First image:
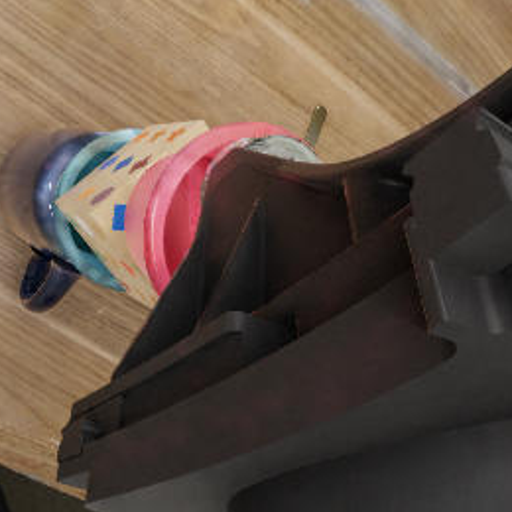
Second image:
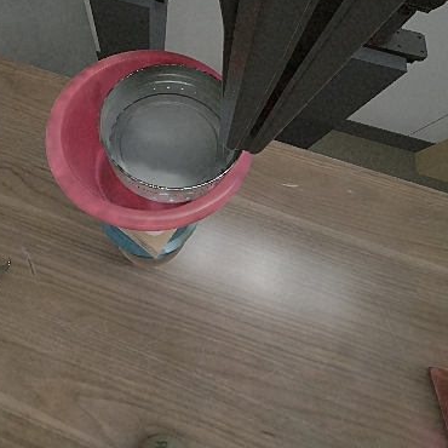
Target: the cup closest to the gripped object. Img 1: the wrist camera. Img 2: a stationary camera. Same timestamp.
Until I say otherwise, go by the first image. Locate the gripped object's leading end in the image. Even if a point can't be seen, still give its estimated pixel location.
(252, 197)
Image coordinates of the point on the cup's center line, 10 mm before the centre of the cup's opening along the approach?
(271, 237)
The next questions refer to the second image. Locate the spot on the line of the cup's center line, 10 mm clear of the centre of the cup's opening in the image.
(151, 104)
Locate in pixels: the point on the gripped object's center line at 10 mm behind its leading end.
(171, 127)
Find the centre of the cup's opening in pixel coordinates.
(150, 122)
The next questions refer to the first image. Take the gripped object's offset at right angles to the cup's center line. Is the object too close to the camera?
Yes.
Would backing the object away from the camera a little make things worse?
No
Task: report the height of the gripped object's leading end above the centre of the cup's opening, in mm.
4.0
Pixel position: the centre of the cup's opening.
(254, 234)
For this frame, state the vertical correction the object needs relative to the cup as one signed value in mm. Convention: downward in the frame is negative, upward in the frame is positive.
-11.0 mm
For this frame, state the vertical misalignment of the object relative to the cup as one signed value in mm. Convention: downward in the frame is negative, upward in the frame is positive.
+11.0 mm
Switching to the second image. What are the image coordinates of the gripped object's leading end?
(168, 144)
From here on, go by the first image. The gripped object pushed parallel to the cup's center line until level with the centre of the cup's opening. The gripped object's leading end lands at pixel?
(245, 197)
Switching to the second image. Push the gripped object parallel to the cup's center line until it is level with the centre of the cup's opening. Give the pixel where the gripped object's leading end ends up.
(168, 150)
